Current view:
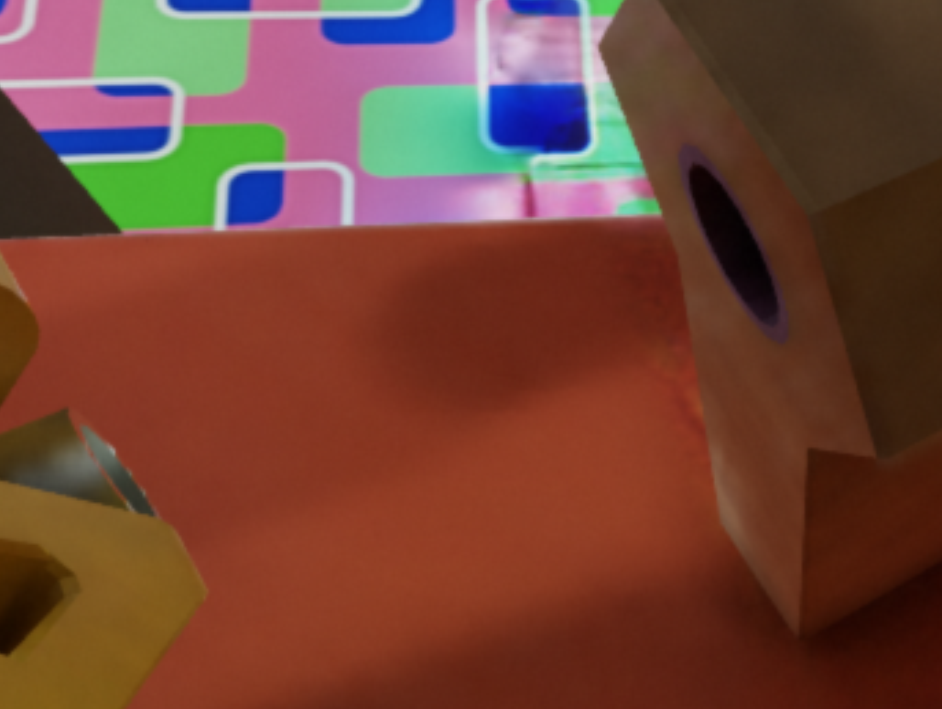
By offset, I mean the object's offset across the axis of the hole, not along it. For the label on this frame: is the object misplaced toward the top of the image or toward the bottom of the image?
Top
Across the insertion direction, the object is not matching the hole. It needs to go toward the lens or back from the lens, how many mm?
Toward the lens, 3.0 mm.
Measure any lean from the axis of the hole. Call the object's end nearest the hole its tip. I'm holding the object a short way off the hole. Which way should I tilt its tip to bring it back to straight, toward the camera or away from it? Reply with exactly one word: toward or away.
toward
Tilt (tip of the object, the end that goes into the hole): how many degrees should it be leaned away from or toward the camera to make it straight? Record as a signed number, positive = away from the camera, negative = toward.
-2°
